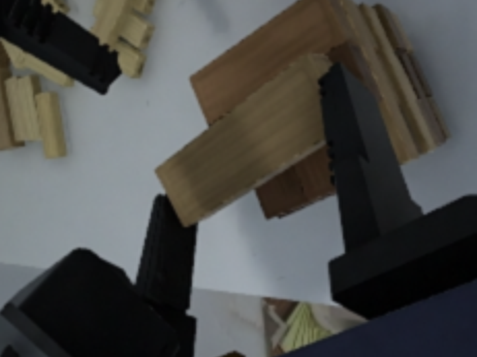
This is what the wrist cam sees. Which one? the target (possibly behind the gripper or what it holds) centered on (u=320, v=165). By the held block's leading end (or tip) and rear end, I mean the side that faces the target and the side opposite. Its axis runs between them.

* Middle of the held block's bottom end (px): [260, 144]
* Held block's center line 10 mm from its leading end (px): [243, 148]
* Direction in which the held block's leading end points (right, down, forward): [0.50, -0.17, 0.85]
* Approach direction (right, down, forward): [0.52, -0.11, 0.85]
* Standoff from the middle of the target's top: 40 mm
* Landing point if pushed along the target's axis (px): [314, 138]
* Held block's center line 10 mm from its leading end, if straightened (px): [243, 146]

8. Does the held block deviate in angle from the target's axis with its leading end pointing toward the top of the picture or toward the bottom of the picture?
Up

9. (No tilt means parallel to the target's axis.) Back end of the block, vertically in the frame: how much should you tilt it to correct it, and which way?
4°, up

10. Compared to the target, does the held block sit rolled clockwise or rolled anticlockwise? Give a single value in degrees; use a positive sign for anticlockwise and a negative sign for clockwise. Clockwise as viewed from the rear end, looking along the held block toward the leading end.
6

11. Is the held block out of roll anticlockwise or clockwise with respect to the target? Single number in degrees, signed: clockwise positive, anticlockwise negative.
-6
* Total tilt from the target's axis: 4 degrees
